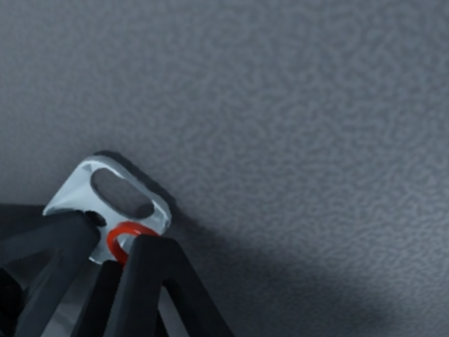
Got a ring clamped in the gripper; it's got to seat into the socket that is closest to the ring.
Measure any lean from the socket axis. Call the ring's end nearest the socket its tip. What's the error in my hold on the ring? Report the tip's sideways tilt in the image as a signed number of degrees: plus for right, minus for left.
3°

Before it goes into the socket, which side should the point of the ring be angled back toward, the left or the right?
It should be angled back toward the left.
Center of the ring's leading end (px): (147,251)
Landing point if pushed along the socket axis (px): (154,238)
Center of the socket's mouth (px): (99,219)
